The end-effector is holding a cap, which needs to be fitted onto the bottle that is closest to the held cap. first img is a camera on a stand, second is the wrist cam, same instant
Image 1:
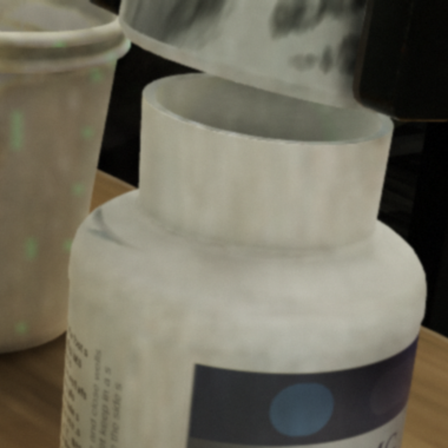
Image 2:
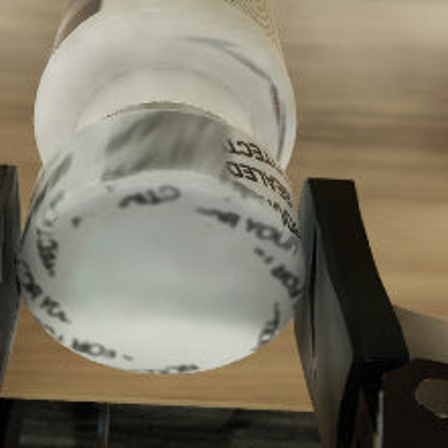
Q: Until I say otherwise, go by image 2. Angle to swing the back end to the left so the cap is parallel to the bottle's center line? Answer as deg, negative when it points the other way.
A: 0
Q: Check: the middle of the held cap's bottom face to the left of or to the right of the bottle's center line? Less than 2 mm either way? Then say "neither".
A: neither
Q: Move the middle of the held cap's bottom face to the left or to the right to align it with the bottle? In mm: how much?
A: left, 0.2 mm
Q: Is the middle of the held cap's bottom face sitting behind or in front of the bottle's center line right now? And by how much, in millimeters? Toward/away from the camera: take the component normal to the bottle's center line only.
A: behind, 0.3 mm
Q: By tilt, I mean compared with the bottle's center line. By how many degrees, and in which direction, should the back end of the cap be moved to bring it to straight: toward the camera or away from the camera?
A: 9°, toward the camera
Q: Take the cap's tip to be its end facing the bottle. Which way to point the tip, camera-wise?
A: Away from the camera.
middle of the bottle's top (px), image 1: (269, 106)
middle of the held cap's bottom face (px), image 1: (273, 73)
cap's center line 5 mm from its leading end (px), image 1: (282, 32)
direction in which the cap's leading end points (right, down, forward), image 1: [-0.26, 0.92, 0.30]
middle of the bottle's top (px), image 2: (162, 191)
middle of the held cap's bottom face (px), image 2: (162, 207)
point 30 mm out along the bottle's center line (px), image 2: (157, 316)
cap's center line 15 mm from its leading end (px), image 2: (159, 279)
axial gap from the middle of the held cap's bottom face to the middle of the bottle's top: 4.1 mm
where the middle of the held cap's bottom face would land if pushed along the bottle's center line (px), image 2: (163, 192)
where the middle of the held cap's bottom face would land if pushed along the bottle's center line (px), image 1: (270, 105)
